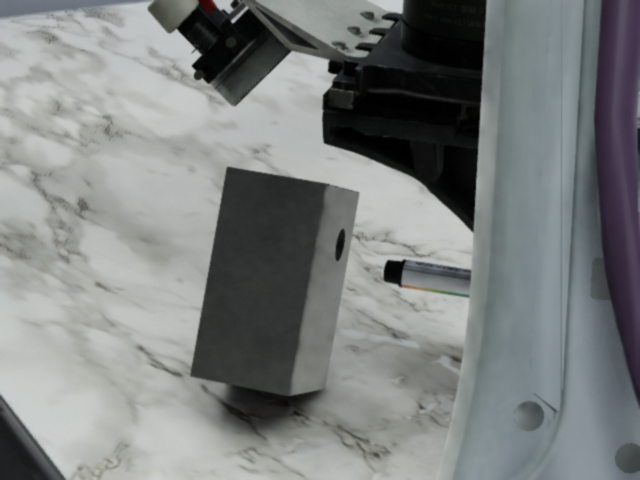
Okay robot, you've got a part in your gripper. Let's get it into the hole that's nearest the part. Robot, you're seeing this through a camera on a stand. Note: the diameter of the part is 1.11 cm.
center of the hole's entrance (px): (340, 244)
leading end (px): (386, 270)
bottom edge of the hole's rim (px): (337, 261)
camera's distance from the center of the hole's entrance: 70.1 cm
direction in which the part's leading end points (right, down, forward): [-0.96, -0.15, 0.25]
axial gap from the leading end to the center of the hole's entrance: 19.2 mm
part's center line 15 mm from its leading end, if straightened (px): (423, 277)
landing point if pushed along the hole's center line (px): (338, 262)
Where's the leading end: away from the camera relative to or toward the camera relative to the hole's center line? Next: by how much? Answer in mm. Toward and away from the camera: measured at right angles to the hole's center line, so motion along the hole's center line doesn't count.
away, 3.1 mm
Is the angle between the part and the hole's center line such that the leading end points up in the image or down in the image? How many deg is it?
down, 1.4°
